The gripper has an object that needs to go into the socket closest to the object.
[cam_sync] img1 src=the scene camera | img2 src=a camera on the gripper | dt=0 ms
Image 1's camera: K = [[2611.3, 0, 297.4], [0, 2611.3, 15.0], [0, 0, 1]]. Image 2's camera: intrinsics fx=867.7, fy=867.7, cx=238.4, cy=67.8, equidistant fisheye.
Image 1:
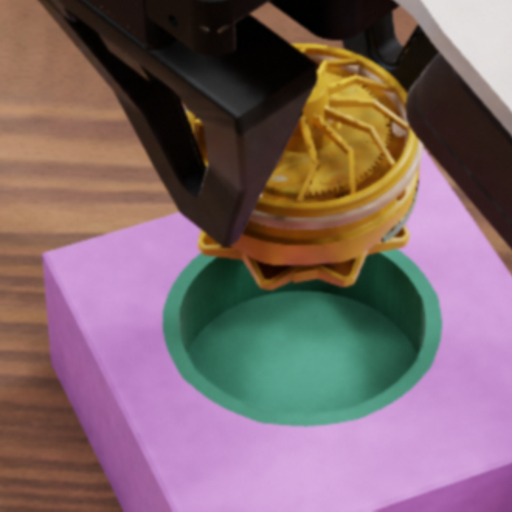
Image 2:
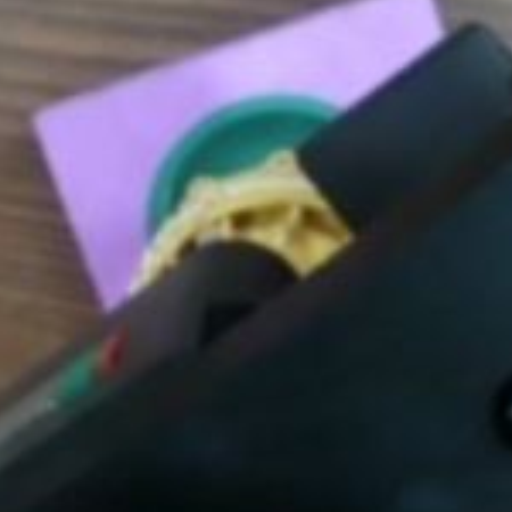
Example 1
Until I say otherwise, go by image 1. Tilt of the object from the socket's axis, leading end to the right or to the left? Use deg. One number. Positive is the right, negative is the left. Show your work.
Leading end at (300, 204)
20 mm back along its center line: (301, 140)
If it were straight, that would be at (301, 136)
The difference has a component of 0.5 px to the right
At about 4.8 px/mm, that's 0.5 / 4.8 = 0.1 mm
Its tail end leans asin(0.1 / 20) = 0° that way
So: 0
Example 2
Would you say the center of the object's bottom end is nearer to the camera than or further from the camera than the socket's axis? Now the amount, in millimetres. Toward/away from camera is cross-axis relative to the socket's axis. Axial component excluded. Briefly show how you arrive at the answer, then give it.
Image 1: leading end at (300, 204), socket at (302, 319)
Image 2: leading end at (279, 279), socket at (280, 228)
Let g be the gap along the axis, d the offset away from image 1's camera, and s the offset to the right in image 1
s ≈ -0.7 mm
In image 1 it looks 24.4 mm out along the axis: 0.68 g + 0.73 d = 24.4
In image 2 it looks 9.6 mm out along the axis: 0.26 g - 0.96 d + 0.14 s = 9.6
Solving: g = 36.2 mm, d = -0.3 mm
So: 0.3 mm nearer
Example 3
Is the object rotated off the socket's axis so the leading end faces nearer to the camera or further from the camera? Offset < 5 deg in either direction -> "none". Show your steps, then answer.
Leading end at (300, 204)
20 mm back along its center line: (301, 140)
If it were straight, that would be at (301, 136)
The difference has a component of 3.8 px nearer to the camera
At about 3.27 px/mm, that's 3.8 / 3.27 = 1.2 mm
Its tail end leans asin(1.2 / 20) = 3° that way, so its leading end points further from the camera
So: none
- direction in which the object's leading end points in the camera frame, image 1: [-0.01, 0.72, 0.69]
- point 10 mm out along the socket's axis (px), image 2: (281, 240)
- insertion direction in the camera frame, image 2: [0.03, -0.08, 1.00]
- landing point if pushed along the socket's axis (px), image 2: (277, 230)
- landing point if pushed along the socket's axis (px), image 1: (299, 321)
